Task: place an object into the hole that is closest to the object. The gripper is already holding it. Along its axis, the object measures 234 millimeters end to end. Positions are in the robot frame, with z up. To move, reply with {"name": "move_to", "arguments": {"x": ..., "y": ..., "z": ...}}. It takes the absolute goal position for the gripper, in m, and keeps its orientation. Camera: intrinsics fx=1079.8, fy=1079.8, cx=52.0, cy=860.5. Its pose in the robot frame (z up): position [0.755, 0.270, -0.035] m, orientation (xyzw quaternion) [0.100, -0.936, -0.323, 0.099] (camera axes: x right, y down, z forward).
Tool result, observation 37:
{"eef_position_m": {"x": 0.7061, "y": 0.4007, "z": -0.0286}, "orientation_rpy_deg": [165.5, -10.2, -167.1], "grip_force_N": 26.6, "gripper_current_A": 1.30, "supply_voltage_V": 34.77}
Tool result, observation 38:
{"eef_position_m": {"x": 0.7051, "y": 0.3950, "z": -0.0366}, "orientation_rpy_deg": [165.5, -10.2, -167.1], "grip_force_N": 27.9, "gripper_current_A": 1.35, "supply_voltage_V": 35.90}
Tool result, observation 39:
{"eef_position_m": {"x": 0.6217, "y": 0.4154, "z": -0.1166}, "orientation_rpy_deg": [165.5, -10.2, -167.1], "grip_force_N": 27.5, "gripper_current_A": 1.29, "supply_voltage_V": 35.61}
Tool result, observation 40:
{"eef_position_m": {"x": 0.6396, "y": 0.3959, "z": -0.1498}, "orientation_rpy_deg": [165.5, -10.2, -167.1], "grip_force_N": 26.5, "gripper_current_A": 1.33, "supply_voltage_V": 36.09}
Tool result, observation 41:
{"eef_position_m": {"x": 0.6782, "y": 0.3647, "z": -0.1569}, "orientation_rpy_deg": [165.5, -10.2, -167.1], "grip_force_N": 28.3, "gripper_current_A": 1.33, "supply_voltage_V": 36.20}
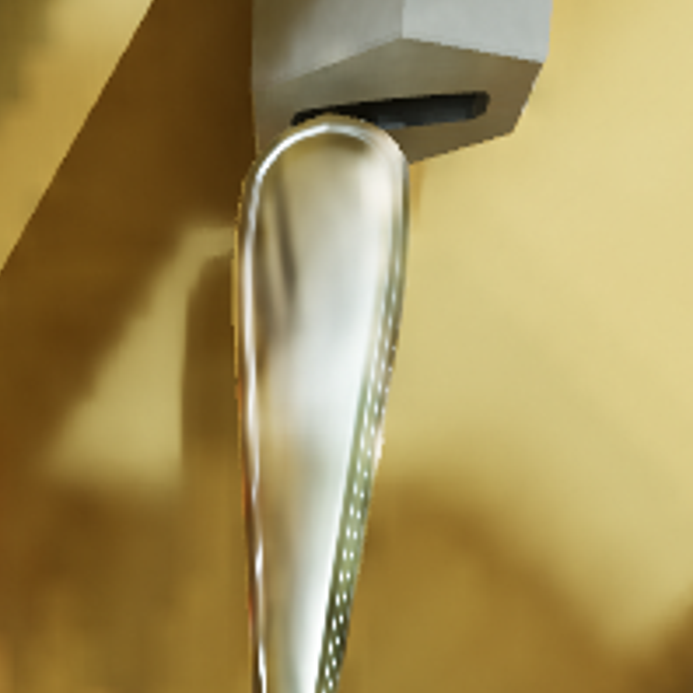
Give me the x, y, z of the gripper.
{"x": 0.6782, "y": 0.3647, "z": -0.1569}

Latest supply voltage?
36.20 V

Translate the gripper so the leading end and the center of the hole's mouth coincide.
{"name": "move_to", "arguments": {"x": 0.6686, "y": 0.3617, "z": -0.1619}}

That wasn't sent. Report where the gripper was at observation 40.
{"x": 0.6396, "y": 0.3959, "z": -0.1498}
